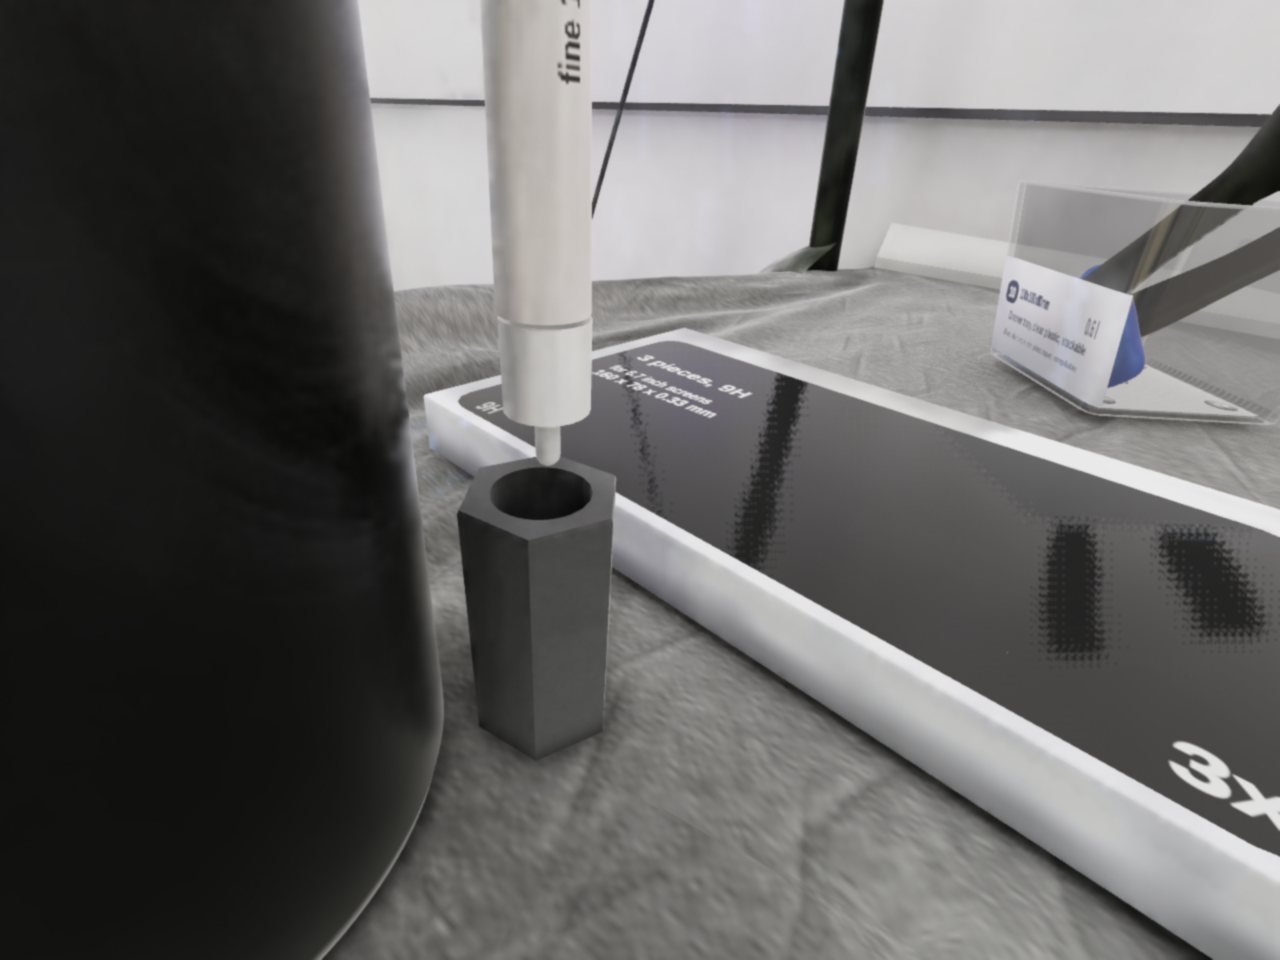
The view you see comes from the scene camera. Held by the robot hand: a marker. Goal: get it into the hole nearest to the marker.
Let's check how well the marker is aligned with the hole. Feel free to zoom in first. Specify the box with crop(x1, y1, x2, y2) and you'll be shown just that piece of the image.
crop(350, 130, 810, 590)
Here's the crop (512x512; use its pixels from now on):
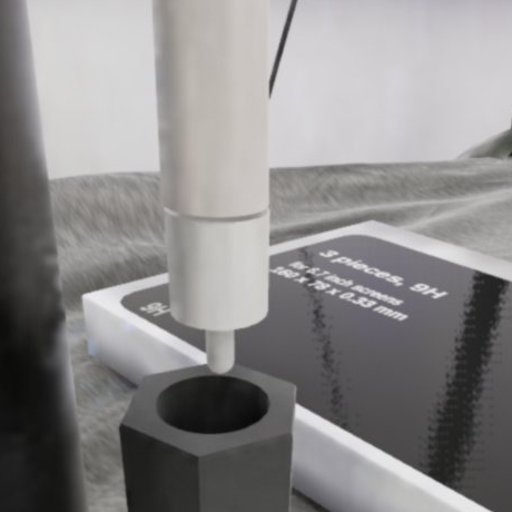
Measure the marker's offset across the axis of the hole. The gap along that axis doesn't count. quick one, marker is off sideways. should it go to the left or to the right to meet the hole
to the left
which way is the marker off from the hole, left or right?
right
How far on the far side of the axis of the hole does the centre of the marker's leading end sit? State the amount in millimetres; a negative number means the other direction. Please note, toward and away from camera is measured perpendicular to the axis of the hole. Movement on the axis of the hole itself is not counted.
2.6
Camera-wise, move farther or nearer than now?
Nearer
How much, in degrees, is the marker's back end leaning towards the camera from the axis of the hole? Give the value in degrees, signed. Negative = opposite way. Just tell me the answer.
0.5
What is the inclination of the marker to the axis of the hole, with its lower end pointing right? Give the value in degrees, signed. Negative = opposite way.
0.4
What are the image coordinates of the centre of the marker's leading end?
(220, 371)
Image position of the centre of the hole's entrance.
(213, 402)
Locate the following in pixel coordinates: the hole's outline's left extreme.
(155, 403)
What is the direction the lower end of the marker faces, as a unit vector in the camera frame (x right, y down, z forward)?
[-0.06, 0.86, 0.51]
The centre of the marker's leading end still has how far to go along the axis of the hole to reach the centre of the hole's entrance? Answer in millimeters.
3.0 mm
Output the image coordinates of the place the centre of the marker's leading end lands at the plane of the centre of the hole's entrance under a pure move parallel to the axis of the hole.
(221, 392)
